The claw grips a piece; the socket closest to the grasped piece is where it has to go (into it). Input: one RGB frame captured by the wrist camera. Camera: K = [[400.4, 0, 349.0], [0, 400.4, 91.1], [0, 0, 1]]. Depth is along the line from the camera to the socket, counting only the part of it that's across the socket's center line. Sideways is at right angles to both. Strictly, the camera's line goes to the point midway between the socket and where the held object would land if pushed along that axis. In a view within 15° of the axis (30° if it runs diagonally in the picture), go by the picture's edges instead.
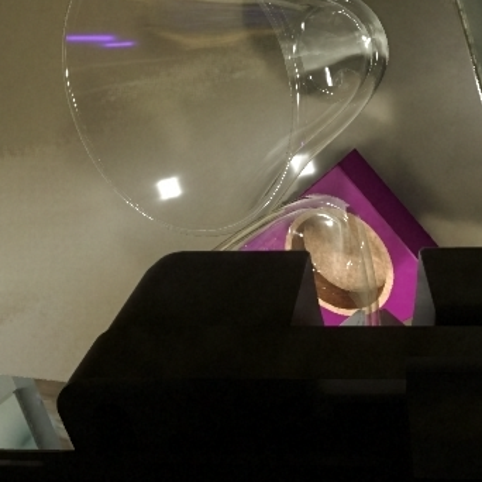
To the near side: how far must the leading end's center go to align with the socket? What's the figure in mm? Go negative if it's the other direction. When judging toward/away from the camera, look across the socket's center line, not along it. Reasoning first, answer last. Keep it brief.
Leading end at (322, 233), socket at (336, 262)
Gap along the axis ≈ 5.8 mm
Pushed straight in, it lands at (327, 228)
Its miss has a component of 19.7 px to the near side
Scale that way ≈ 1.49 px/mm
Offset = 19.7 / 1.49 = 13.2 mm
So: -13.2
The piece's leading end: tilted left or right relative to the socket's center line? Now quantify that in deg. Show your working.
Leading end at (322, 233)
10 mm back along its center line: (317, 244)
If it were straight, that would be at (313, 244)
The difference has a component of 3.3 px right
At about 2.07 px/mm, that's 3.3 / 2.07 = 1.6 mm
Its tail end leans asin(1.6 / 10) = 9° that way, so its leading end points left
So: 9° left
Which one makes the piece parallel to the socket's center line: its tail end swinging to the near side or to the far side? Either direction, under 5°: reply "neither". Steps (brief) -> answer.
Leading end at (322, 233)
10 mm back along its center line: (317, 244)
If it were straight, that would be at (313, 244)
The difference has a component of 2.5 px to the near side
At about 1.59 px/mm, that's 2.5 / 1.59 = 1.6 mm
Its tail end leans asin(1.6 / 10) = 9° that way, so its leading end points to the far side
So: far side
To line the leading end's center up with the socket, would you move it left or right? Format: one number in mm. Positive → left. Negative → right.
-14.8
